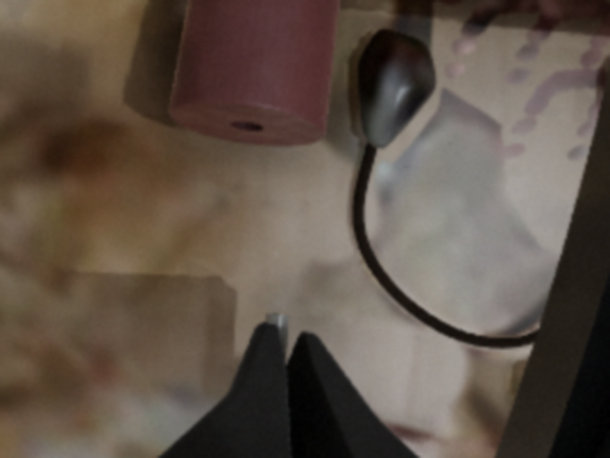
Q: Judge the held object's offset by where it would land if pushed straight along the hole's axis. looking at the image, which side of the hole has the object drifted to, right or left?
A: right
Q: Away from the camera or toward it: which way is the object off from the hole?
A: away
